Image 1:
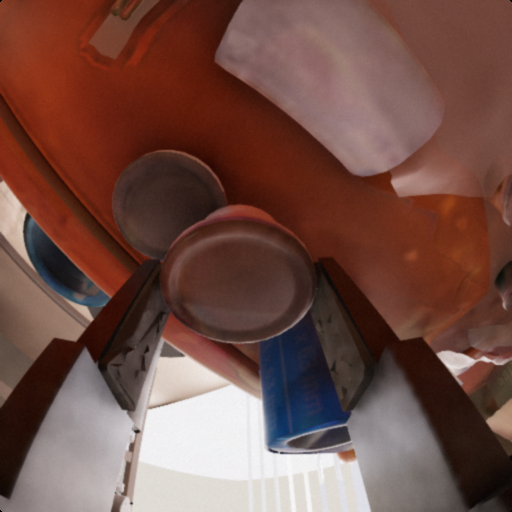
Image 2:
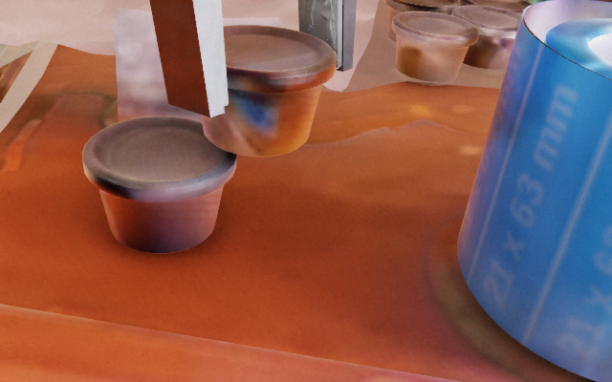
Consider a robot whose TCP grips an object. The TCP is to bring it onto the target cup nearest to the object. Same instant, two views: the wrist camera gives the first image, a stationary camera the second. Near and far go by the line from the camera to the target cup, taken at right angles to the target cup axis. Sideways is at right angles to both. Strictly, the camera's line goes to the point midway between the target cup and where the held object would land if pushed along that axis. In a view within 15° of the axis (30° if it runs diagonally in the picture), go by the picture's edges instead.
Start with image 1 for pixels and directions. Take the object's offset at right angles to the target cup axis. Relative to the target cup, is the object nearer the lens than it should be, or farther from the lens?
Farther

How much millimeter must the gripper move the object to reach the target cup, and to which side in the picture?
27.1 mm to the left

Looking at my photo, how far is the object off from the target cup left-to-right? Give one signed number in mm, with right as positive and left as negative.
+27.1 mm

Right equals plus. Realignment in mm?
-27.1 mm
